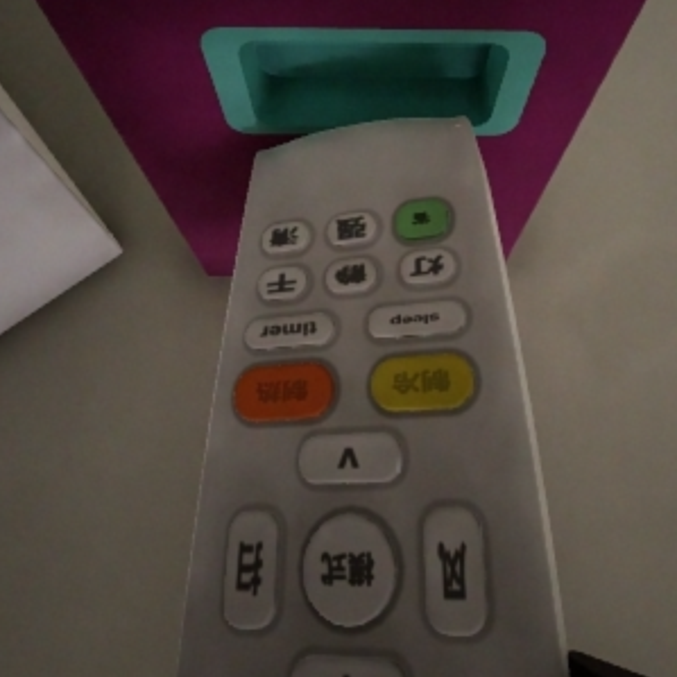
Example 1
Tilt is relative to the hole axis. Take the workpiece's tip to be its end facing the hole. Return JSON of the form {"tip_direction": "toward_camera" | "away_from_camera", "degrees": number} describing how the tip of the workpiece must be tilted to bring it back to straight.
{"tip_direction": "away_from_camera", "degrees": 2}

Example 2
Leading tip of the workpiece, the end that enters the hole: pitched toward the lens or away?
Toward the lens

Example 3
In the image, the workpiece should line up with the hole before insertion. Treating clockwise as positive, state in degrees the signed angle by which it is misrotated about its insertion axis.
-18°

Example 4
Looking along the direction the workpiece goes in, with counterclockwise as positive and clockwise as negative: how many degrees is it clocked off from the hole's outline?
18°

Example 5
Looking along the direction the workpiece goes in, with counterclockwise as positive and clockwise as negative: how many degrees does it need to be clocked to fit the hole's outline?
-18°

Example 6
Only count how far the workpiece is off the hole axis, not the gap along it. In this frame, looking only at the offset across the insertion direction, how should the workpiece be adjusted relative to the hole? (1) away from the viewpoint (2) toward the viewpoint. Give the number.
2
